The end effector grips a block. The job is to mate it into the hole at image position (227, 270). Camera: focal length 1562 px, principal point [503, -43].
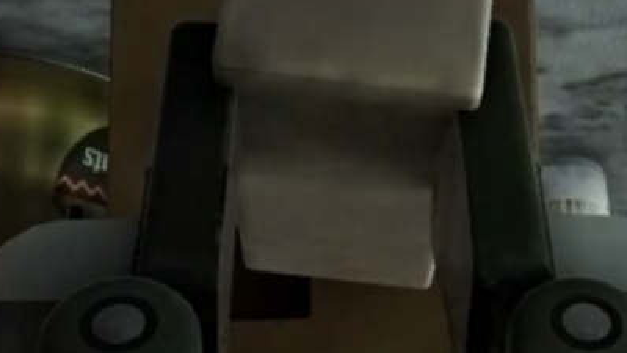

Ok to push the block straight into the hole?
Not yet. Tilt the block's back end 11 degrees down in the image, pivoting on its leading end. Turn it 8 degrees counterclockwise, as seen from its back end. Move the block 18 mm left and 4 mm down in the image. Then slide it straight in.

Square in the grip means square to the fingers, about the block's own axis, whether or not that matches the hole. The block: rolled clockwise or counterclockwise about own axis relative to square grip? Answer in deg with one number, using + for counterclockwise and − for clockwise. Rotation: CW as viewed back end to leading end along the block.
-7

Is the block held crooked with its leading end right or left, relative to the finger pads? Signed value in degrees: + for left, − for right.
-2
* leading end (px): [343, 228]
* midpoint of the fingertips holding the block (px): [342, 91]
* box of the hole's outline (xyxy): [142, 218, 310, 323]
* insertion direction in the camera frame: [-0.11, 0.25, 0.96]
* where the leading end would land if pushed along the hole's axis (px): [342, 246]
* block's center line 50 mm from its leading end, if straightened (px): [347, 190]
